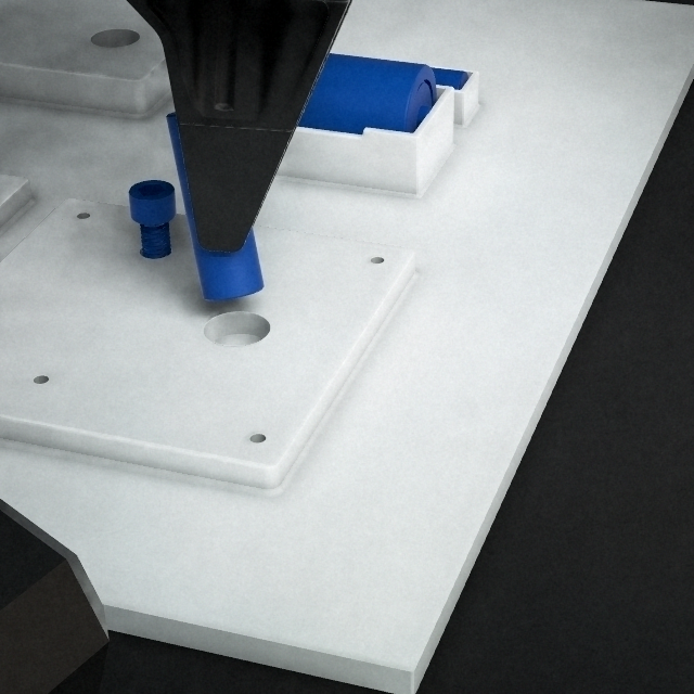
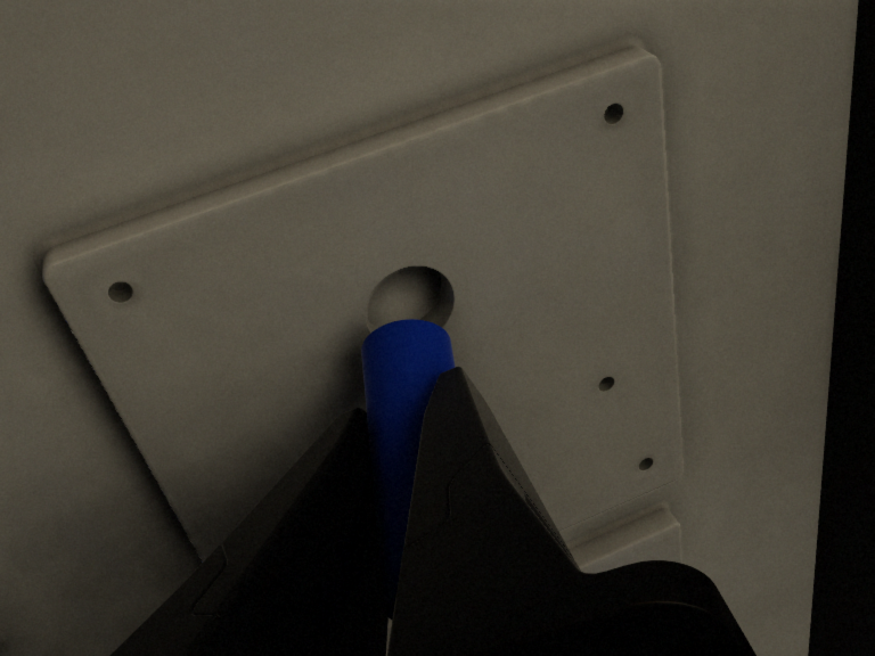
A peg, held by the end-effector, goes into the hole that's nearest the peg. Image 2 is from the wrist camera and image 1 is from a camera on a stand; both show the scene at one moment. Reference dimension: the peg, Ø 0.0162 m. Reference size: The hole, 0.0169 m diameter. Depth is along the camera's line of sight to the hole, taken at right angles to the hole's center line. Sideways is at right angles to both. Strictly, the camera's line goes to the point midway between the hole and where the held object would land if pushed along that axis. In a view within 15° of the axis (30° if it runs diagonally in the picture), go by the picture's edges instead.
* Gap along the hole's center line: 0.0079 m
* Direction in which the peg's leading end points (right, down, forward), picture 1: [0.18, 0.96, 0.20]
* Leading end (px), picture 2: [406, 346]

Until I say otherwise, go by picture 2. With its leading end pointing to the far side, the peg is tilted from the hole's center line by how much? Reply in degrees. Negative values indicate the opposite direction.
-12
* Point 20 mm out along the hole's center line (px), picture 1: [232, 261]
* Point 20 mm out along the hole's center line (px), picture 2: [447, 366]
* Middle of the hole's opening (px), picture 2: [410, 308]
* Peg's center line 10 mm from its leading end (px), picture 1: [226, 256]
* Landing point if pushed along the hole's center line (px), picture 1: [235, 319]
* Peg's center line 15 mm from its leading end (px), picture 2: [415, 415]

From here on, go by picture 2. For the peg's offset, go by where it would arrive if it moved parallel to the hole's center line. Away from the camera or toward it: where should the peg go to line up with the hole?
Toward it

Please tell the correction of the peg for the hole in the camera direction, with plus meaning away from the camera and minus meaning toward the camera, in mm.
-1.0 mm
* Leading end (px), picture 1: [234, 293]
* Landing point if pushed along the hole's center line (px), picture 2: [393, 323]

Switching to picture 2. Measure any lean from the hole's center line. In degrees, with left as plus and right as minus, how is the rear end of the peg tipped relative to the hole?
+18°
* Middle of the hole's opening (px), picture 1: [236, 328]

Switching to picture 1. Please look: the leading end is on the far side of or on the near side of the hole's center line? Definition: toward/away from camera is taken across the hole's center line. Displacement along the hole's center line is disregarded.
Far side

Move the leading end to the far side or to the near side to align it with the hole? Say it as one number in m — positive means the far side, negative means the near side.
-0.0044
